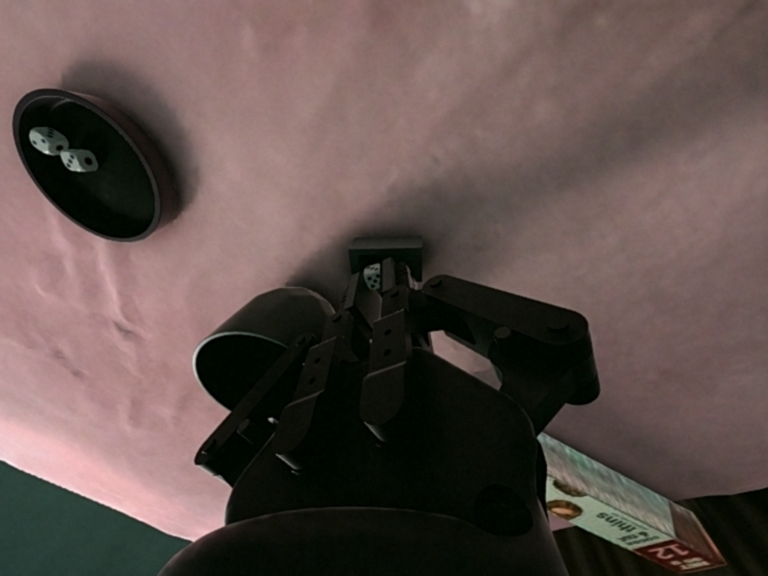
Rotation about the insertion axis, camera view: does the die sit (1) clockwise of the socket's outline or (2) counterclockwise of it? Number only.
2
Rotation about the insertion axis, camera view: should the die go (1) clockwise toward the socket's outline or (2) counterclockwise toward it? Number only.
1
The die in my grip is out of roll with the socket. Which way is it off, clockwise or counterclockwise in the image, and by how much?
Counterclockwise, by 15°.
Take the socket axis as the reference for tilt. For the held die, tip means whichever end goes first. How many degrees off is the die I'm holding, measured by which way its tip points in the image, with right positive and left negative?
-6°
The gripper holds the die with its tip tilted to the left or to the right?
The tip is tilted to the left.
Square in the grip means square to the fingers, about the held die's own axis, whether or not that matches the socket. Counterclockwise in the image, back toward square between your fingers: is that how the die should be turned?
Yes
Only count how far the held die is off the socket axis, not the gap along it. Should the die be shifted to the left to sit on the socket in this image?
Yes
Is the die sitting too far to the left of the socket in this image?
No
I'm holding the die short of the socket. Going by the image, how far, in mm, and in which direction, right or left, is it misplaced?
4 mm, right
